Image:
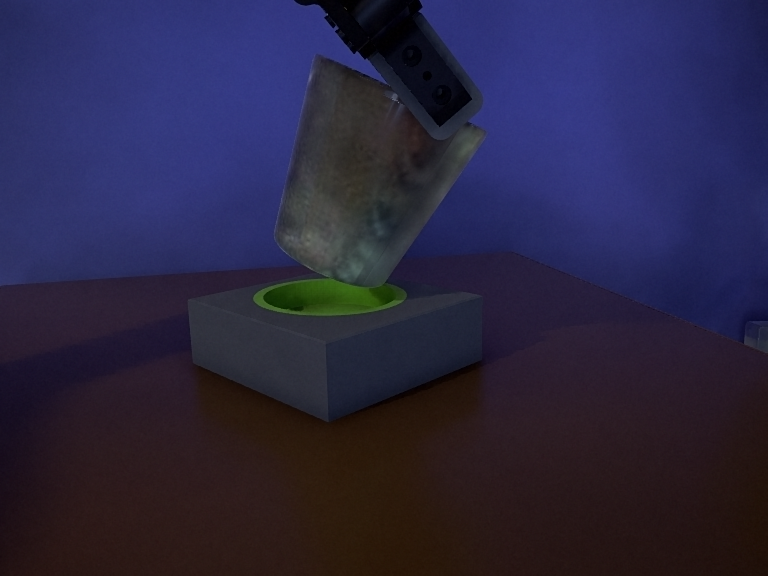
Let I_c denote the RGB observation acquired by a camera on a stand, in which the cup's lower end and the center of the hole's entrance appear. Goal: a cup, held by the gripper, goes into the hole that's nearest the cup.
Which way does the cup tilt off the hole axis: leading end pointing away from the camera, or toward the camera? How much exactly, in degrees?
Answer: Away, 6°
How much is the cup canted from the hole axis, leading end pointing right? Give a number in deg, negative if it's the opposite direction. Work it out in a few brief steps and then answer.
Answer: Leading end at (328, 260)
50 mm back along its center line: (374, 151)
If it were straight, that would be at (323, 140)
The difference has a component of 50.5 px right
At about 2.46 px/mm, that's 50.5 / 2.46 = 20.5 mm
Its back end leans asin(20.5 / 50) = 24° that way, so its leading end points left
=> -24
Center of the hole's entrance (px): (330, 294)
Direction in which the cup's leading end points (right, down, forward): [-0.40, 0.88, 0.27]
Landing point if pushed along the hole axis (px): (329, 295)
